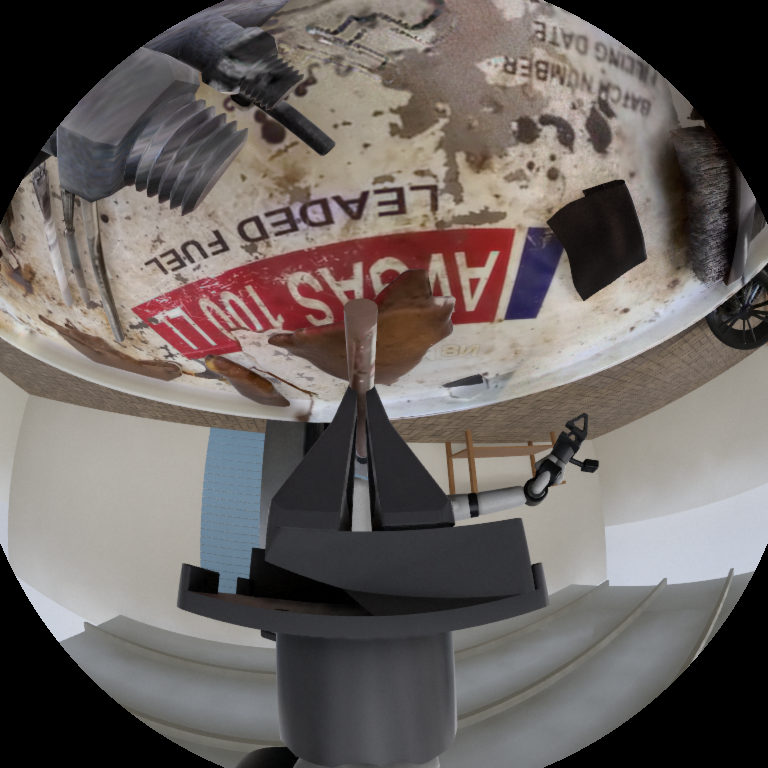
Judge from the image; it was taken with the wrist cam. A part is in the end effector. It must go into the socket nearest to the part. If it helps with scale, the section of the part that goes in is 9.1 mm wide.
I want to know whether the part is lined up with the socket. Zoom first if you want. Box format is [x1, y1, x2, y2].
[320, 390, 420, 490]
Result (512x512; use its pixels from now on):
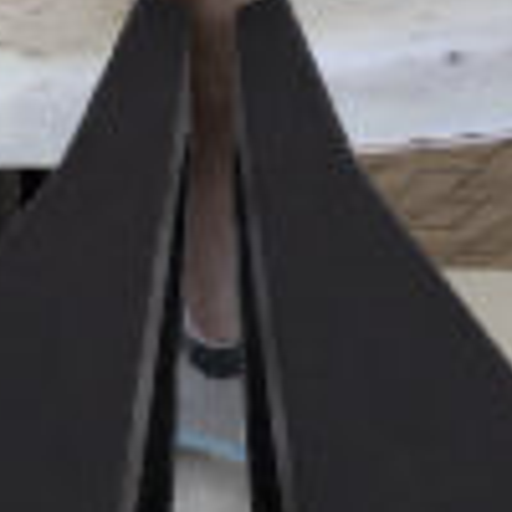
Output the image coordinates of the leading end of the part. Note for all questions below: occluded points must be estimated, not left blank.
(220, 318)
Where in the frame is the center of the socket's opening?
(222, 343)
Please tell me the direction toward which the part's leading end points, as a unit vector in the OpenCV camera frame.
[-0.05, 0.65, 0.76]
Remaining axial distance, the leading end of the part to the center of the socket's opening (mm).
Hard to tell when looking along the axis: probably 7 to 27 mm. A side view would help.
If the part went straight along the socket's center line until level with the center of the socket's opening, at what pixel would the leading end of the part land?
(221, 340)
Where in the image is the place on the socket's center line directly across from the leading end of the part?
(221, 321)
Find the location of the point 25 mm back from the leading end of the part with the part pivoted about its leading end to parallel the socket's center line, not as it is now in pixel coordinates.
(217, 270)
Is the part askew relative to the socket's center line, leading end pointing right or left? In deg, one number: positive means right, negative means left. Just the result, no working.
0
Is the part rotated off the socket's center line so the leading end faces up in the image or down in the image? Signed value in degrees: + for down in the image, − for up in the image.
14
